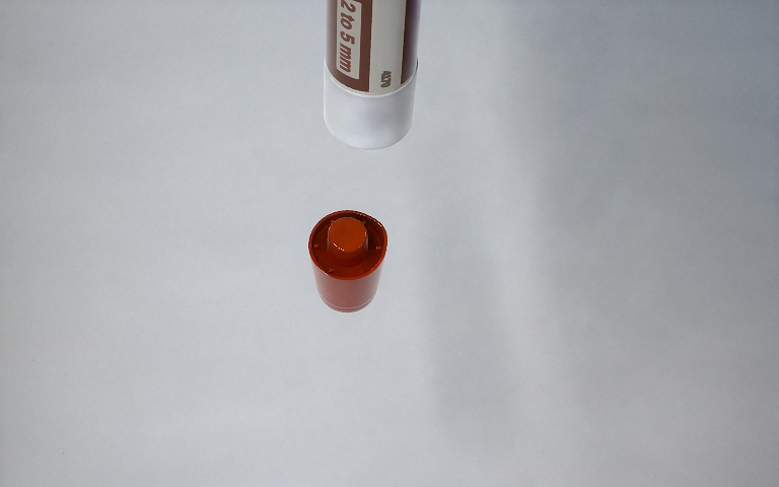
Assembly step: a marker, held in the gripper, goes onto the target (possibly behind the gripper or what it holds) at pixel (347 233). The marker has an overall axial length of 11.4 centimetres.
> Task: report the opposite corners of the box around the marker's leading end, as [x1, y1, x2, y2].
[323, 80, 413, 150]
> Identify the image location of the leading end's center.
[368, 115]
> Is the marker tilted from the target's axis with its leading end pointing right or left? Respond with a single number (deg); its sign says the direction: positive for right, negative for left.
-1
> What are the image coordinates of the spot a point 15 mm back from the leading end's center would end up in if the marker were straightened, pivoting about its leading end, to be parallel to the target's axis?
[369, 73]
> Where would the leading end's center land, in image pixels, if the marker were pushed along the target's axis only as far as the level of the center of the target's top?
[365, 248]
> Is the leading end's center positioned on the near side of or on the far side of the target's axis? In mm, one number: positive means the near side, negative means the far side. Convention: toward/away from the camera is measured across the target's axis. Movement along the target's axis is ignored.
3.8
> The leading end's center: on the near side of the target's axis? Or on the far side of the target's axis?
Near side
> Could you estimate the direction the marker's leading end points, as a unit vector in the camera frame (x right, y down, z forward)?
[-0.04, 0.56, 0.83]
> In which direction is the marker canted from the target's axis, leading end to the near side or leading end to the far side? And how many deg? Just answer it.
8° to the near side
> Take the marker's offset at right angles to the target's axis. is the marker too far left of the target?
no
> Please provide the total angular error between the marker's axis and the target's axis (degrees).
8
